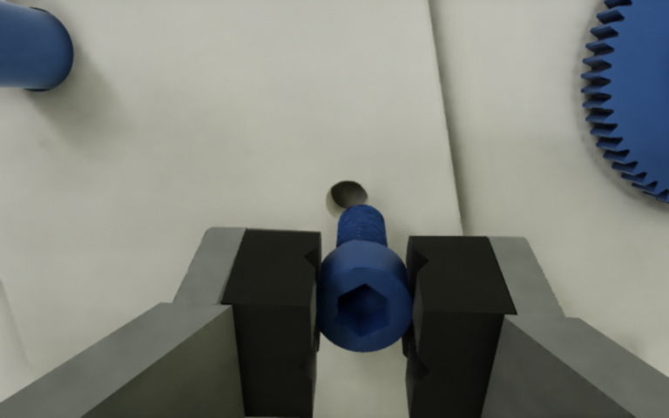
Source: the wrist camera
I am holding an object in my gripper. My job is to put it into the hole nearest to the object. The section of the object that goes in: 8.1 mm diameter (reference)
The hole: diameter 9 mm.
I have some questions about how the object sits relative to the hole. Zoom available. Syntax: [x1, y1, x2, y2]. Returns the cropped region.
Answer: [270, 120, 460, 310]
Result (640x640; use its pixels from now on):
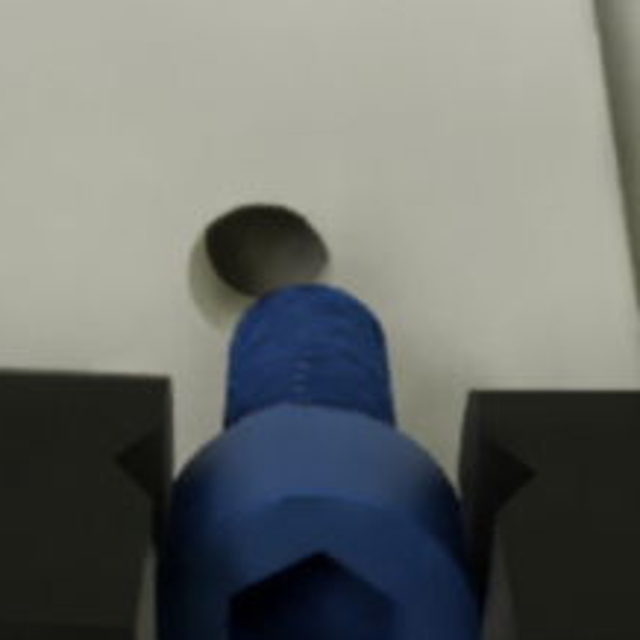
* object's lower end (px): [307, 351]
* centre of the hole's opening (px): [260, 275]
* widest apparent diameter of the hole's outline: 142 px
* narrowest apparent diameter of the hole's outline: 138 px
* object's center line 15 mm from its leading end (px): [310, 484]
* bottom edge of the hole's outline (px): [260, 344]
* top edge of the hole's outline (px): [260, 204]
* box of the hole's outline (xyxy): [189, 204, 331, 344]
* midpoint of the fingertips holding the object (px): [313, 495]
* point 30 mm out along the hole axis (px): [235, 398]
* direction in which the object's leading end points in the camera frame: [0.04, -0.36, 0.93]
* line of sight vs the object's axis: 22.9°
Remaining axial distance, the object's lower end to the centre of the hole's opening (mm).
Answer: Hard to tell when looking along the axis: about 16 to 29 mm. A look from the side would settle it.
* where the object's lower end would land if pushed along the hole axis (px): [312, 273]
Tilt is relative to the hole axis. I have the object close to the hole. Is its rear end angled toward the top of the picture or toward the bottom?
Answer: Bottom
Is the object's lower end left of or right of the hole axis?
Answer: right
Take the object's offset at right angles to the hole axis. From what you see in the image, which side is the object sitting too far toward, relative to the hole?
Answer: The right
